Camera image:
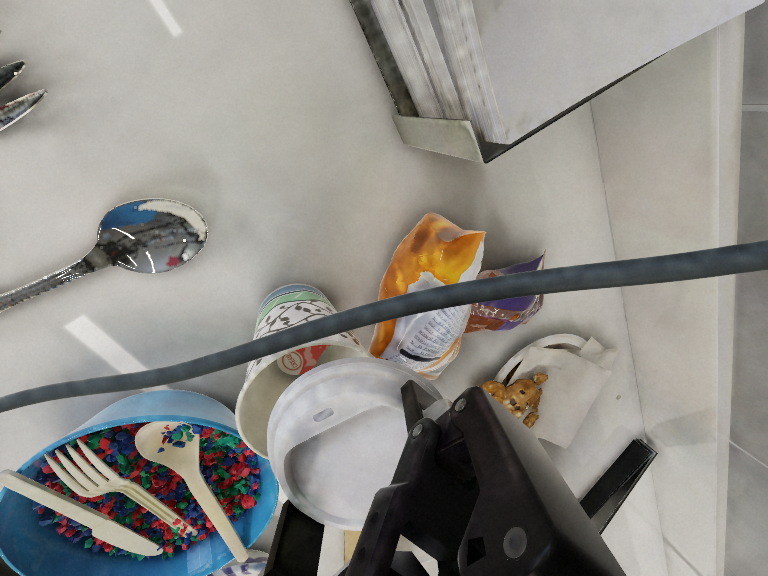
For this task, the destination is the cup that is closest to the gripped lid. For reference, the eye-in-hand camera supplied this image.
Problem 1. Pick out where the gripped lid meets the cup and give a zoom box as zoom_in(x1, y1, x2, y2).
zoom_in(70, 156, 490, 576)
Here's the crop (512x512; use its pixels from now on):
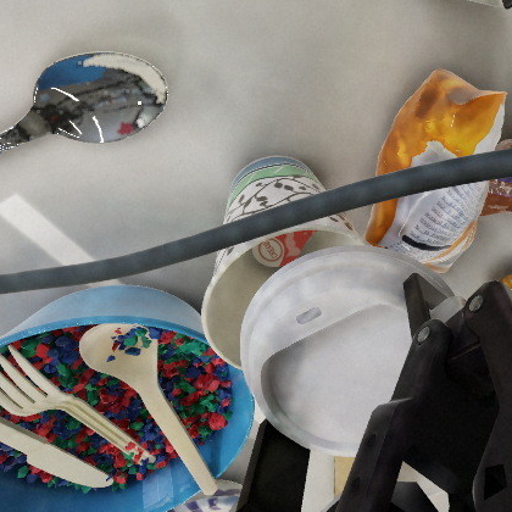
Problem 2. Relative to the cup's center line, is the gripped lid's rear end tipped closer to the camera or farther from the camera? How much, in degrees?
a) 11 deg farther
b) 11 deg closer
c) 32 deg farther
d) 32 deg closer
b
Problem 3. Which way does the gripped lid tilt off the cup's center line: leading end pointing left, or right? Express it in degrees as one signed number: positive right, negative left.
15
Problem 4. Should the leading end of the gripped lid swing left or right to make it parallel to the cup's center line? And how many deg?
Left, 15 deg
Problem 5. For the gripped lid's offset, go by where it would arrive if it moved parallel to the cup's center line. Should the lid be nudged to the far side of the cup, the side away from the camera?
Yes
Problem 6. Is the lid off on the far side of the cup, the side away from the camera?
No
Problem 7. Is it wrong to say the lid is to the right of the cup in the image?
No
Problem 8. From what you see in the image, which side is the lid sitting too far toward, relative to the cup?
The right
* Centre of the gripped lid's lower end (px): [355, 347]
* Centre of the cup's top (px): [301, 306]
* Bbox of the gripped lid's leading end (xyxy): [240, 245, 468, 436]
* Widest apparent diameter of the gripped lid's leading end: 228 px
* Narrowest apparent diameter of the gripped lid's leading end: 190 px
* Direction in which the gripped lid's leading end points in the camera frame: [-0.04, -0.30, 0.95]
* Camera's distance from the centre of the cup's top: 23.7 cm
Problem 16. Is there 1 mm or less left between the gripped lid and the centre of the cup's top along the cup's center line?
No
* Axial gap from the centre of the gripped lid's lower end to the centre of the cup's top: 40.0 mm
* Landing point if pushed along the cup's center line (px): [332, 284]
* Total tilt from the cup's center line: 18 deg
